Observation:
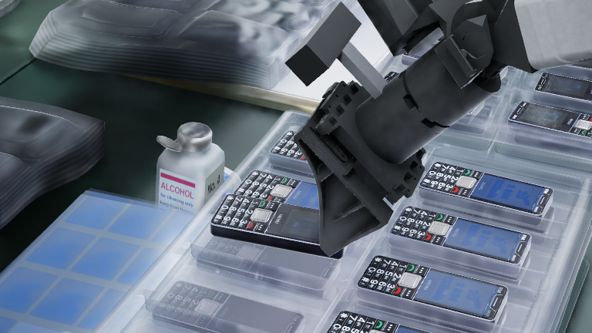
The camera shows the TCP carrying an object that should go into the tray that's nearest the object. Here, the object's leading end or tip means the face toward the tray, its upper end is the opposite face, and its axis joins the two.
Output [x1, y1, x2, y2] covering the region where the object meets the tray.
[130, 3, 460, 333]
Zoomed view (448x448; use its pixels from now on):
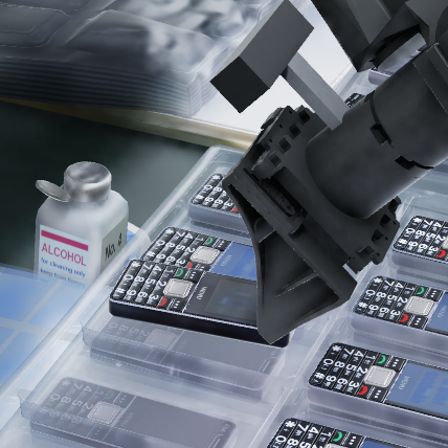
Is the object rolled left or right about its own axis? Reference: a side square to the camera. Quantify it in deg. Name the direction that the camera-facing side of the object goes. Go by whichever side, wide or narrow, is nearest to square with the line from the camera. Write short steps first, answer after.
Across its leading end, its midline runs from (120, 296) to (295, 329)
Square to the camera, that would run from (115, 309) to (297, 316)
So it's rolled about 15° left
Answer: 15 degrees left
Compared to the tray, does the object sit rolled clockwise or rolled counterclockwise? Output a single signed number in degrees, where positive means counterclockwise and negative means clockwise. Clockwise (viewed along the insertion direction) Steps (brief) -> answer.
Across its leading end, its midline runs from (120, 296) to (295, 329)
Matched to the tray, that would run from (123, 291) to (292, 334)
So it's rolled about 6° counterclockwise
Answer: +6
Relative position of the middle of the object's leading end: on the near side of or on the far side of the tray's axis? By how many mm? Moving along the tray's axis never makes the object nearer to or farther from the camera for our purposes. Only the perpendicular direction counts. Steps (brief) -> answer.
Leading end at (206, 312), tray at (205, 317)
Gap along the axis ≈ 3.4 mm
Pushed straight in, it lands at (206, 317)
Its miss has a component of 0.3 px to the far side
Scale that way ≈ 0.88 px/mm
Offset = 0.3 / 0.88 = 0.3 mm
Answer: 0.3 mm to the far side
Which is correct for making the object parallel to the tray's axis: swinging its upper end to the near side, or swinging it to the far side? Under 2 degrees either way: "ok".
ok
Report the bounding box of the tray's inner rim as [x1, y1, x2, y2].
[74, 260, 334, 380]
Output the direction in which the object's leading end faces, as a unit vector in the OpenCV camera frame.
[-0.04, 0.85, 0.52]
